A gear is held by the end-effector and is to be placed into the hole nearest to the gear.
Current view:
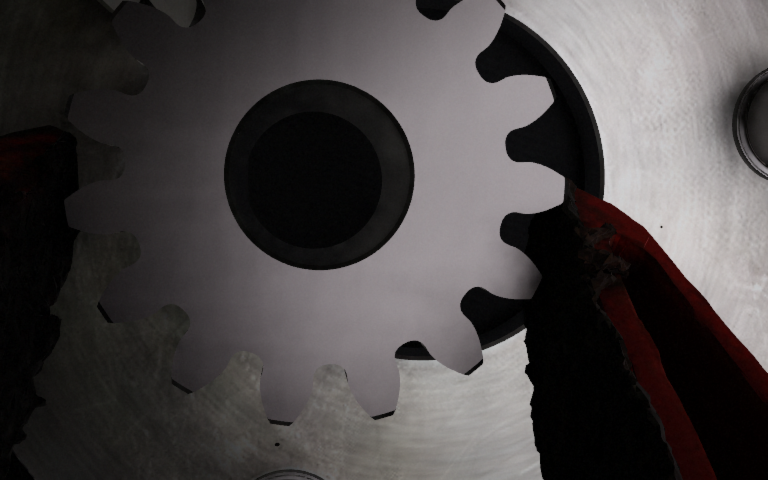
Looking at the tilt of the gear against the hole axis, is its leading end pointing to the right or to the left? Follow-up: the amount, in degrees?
1° left

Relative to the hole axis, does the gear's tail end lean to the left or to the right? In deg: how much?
1° right

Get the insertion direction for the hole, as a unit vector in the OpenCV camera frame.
[-0.08, -0.05, 1.00]

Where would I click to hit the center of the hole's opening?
(425, 178)

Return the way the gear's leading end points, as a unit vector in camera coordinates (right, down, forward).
[-0.10, -0.05, 0.99]

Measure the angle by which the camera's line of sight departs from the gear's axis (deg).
2

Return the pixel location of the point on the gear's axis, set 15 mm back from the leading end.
(317, 177)

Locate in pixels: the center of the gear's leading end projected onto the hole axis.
(456, 174)

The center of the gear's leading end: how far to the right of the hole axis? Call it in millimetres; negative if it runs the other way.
-15.9

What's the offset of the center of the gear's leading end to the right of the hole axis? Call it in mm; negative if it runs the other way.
-15.9

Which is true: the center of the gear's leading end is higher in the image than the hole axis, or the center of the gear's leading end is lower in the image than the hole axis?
Lower

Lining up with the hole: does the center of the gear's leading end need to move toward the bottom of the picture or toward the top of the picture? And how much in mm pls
0.6 mm up

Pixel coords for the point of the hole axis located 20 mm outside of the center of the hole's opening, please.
(447, 175)

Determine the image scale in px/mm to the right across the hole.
7.0

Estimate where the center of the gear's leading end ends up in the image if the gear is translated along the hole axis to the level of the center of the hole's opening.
(312, 183)

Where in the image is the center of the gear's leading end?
(313, 180)
